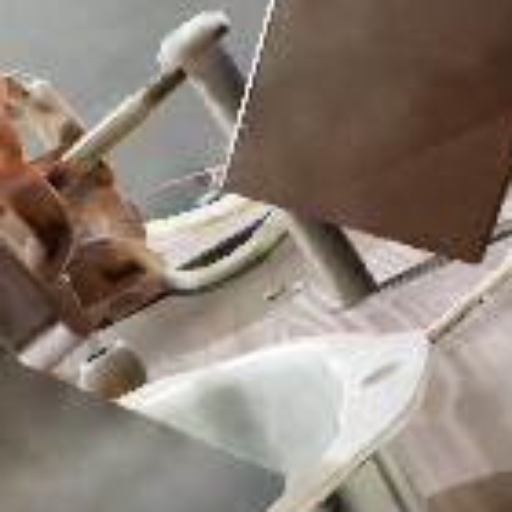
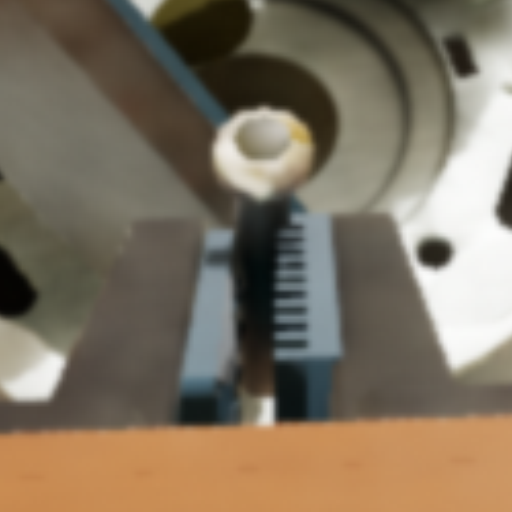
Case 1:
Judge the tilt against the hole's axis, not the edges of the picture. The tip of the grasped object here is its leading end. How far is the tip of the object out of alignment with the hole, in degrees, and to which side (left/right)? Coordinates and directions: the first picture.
3 degrees, right
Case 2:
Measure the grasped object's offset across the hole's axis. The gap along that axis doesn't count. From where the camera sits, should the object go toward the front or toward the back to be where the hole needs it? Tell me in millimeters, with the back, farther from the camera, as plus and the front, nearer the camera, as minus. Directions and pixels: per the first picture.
-2 mm
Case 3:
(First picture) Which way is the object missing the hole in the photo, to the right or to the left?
It's missing it to the right.
